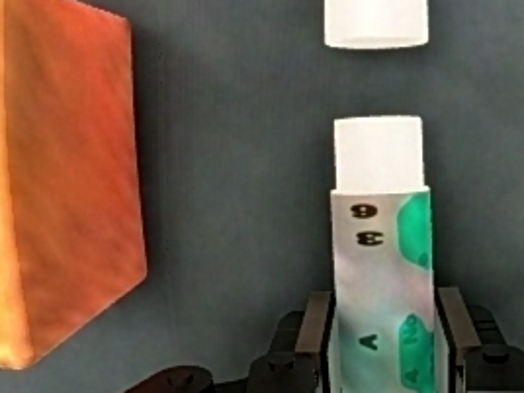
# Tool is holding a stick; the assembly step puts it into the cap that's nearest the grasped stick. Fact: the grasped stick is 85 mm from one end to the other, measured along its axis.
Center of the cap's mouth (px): x=376, y=42
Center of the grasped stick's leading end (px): x=377, y=119
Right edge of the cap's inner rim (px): x=421, y=41
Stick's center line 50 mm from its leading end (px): x=386, y=328
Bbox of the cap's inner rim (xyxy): [332, 37, 421, 47]
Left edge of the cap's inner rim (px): x=332, y=44
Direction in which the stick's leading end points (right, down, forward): [-0.04, -1.00, -0.04]
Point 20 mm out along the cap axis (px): x=378, y=129
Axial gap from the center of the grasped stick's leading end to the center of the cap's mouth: 18 mm
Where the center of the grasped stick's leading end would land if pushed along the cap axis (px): x=376, y=43
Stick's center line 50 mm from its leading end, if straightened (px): x=383, y=325
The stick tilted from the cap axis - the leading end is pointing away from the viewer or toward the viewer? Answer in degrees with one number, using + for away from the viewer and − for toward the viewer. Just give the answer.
4
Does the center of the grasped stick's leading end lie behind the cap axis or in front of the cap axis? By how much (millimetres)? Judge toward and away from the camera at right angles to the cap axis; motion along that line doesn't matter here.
Can't tell exactly from this view: somewhere between 6 mm in front and 10 mm behind. A closer look or another angle would help.
